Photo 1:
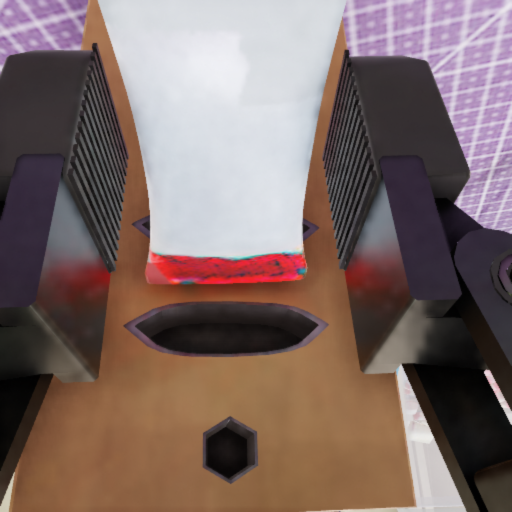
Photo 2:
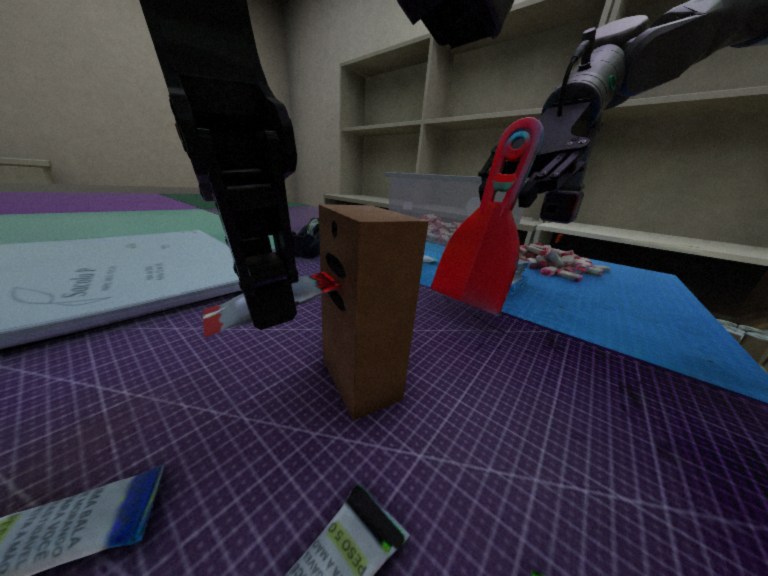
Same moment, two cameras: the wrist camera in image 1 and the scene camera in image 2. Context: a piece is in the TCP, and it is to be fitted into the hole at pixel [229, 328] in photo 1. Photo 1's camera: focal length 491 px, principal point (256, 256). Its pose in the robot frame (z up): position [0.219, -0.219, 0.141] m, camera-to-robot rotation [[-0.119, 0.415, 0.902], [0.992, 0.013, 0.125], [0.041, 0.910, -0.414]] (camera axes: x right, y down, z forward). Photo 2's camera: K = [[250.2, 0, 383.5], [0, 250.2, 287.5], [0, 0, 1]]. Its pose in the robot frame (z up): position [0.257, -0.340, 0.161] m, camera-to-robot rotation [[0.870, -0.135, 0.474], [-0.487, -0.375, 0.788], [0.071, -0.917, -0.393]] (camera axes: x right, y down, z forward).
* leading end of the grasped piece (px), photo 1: (226, 281)
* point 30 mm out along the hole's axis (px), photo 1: (246, 255)
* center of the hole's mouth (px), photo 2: (334, 264)
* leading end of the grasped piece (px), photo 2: (332, 278)
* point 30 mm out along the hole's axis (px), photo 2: (276, 270)
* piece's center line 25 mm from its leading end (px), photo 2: (287, 294)
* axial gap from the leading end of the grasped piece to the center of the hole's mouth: 1.3 mm
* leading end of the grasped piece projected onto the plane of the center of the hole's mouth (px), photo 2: (334, 278)
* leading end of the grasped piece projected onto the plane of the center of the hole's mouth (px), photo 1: (226, 283)

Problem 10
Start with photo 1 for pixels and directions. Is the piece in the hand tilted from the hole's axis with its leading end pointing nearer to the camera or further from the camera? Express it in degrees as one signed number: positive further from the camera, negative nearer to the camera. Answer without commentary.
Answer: -9.9

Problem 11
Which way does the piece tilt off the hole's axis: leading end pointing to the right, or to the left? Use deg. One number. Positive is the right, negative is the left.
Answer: +6.3

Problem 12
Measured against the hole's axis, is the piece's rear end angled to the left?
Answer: yes

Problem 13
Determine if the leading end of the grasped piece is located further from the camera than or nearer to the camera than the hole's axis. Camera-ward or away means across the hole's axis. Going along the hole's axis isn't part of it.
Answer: further

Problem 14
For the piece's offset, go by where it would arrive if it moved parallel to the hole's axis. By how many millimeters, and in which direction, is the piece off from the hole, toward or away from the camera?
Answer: 7.9 mm away from the camera

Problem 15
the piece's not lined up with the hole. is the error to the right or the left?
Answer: to the left

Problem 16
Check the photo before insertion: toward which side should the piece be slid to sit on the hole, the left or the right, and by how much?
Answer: The right, 2.0 mm
